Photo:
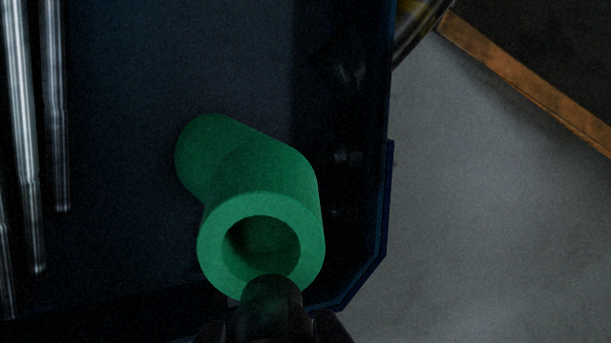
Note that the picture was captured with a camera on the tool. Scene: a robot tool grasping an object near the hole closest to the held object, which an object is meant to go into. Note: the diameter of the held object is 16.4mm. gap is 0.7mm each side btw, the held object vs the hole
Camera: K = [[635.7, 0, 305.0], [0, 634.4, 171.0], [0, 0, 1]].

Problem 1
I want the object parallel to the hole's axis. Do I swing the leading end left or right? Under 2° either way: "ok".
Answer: ok
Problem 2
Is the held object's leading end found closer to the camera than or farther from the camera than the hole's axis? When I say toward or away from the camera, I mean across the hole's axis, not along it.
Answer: farther
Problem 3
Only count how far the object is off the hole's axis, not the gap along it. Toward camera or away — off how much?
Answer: 2 mm away from the camera.
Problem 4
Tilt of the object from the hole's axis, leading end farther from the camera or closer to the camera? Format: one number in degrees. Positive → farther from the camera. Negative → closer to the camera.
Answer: 0.8
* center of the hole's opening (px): [260, 250]
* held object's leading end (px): [271, 299]
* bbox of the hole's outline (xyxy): [220, 215, 300, 284]
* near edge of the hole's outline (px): [262, 214]
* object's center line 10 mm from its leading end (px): [270, 328]
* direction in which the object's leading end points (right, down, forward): [-0.03, -0.37, 0.93]
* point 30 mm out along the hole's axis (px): [255, 332]
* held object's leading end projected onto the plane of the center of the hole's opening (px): [272, 260]
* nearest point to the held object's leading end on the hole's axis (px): [258, 288]
